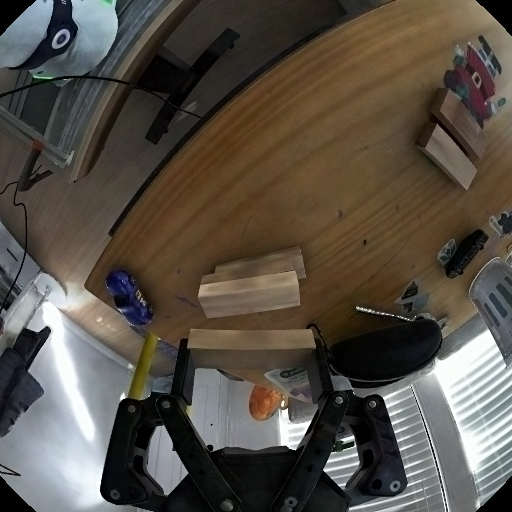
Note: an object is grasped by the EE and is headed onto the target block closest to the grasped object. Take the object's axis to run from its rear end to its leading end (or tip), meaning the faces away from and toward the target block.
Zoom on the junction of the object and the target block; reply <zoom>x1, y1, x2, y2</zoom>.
<zoom>190, 210, 390, 410</zoom>
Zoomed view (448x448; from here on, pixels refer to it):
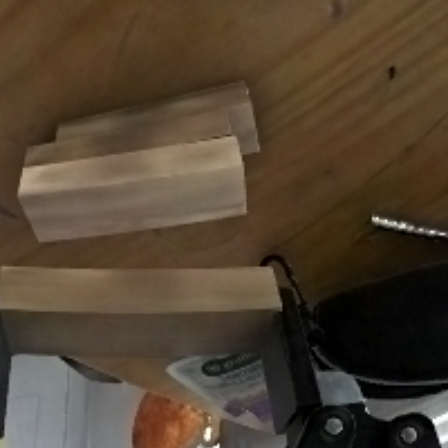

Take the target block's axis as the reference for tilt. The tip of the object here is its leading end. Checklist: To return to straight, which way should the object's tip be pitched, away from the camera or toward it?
The tip should be pitched 2° toward the camera.

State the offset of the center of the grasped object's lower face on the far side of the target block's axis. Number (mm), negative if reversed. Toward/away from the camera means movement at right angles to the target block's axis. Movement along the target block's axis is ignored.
-0.2

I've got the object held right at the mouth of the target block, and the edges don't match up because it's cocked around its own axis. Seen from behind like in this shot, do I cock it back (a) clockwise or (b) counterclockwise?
b

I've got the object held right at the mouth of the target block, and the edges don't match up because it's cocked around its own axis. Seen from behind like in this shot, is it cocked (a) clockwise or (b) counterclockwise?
a
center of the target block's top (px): [134, 207]
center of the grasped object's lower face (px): [136, 294]
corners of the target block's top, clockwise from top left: [15, 196], [244, 162], [247, 214], [38, 243]
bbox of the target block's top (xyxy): [15, 162, 247, 243]
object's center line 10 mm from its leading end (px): [137, 323]
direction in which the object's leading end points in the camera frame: [-0.04, -0.55, 0.83]
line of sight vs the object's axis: 54°
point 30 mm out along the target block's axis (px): [135, 280]
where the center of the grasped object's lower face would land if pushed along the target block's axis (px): [134, 207]
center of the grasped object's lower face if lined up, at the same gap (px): [136, 295]
